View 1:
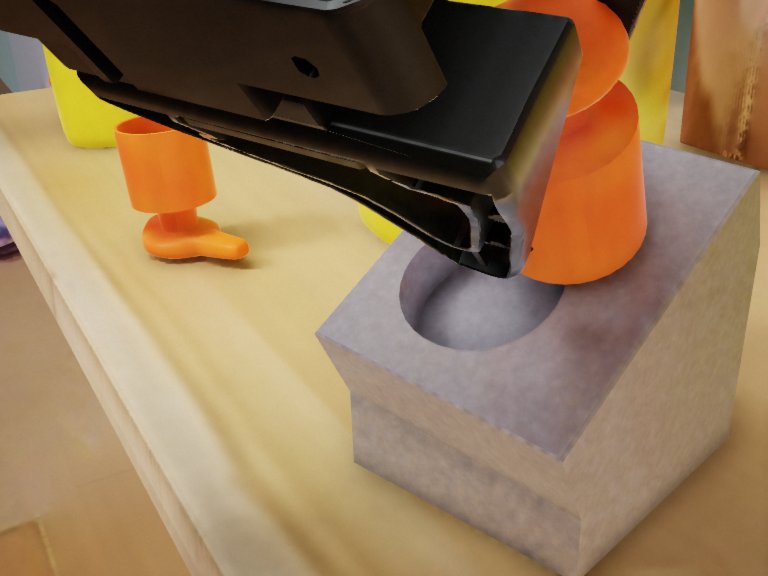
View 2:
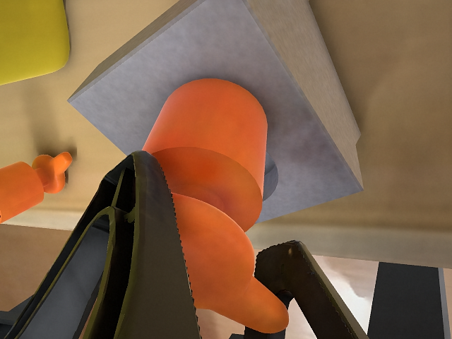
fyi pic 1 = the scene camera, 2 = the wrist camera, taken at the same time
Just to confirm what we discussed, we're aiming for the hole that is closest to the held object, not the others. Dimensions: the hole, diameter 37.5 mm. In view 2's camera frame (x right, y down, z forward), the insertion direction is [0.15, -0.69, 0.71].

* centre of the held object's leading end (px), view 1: [568, 223]
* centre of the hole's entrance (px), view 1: [480, 280]
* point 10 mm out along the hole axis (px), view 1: [470, 251]
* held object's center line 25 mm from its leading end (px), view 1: [560, 142]
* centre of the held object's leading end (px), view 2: [213, 128]
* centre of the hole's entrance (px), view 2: [225, 175]
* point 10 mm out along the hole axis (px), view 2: [221, 196]
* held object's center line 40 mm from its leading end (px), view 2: [193, 229]
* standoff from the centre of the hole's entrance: 2 mm
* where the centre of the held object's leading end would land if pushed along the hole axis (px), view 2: [214, 123]
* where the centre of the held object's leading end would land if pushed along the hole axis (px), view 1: [570, 231]
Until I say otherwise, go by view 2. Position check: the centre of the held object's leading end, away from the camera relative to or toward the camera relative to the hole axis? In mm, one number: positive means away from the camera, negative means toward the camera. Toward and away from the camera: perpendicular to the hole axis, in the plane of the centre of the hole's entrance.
-21
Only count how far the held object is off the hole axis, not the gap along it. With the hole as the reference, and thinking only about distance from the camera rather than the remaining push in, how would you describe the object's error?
Closer to the camera than the target
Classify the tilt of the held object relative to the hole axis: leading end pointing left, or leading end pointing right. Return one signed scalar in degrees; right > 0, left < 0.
-3
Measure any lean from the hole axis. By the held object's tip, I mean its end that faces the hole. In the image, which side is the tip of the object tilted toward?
Left
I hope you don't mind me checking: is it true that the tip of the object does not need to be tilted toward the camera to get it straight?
No
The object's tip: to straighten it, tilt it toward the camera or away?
Toward, by 4°.
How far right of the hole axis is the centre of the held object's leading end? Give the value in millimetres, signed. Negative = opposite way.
-8
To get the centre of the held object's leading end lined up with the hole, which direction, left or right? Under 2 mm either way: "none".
right
